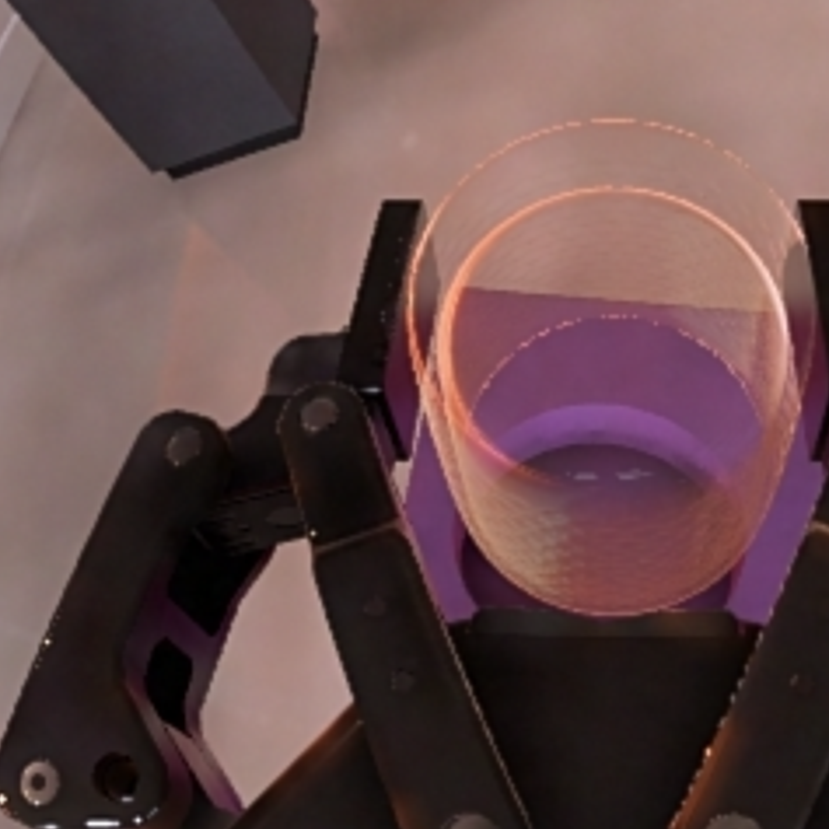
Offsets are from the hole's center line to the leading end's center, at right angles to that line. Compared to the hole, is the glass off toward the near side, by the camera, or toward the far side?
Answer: Toward the far side, 3.8 mm.
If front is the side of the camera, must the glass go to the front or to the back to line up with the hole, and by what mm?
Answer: To the front, 3.8 mm.
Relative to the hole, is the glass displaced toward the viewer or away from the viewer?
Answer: Away from the viewer
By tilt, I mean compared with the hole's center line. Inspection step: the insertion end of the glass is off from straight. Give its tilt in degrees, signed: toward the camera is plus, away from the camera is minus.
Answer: -13°
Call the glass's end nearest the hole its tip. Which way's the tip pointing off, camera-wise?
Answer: Away from the camera.
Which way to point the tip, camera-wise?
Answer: Toward the camera.
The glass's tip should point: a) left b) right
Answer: a
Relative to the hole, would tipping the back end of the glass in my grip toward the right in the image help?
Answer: Yes
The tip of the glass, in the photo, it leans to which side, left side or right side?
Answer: right
